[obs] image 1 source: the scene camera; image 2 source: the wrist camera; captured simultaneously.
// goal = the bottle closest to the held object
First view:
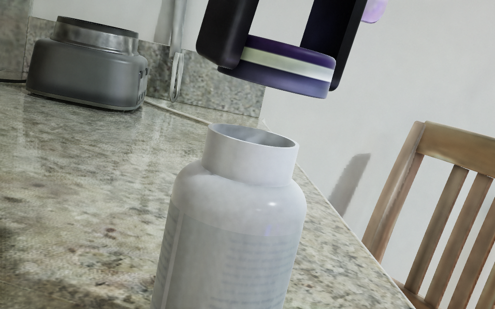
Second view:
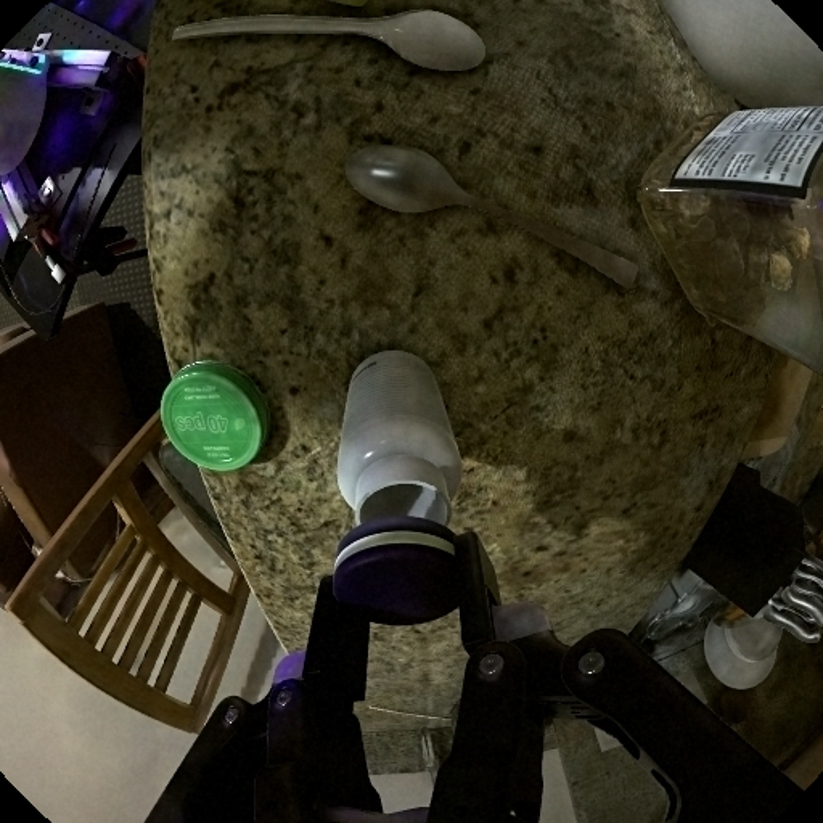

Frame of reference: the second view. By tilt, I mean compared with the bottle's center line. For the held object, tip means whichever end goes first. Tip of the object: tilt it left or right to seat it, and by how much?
Left by 2°
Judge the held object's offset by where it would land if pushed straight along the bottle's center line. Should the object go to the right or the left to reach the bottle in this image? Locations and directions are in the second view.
The right
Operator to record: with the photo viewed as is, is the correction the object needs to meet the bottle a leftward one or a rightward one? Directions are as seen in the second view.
Rightward
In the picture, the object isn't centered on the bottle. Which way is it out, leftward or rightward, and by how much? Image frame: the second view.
Leftward, 2.1 mm
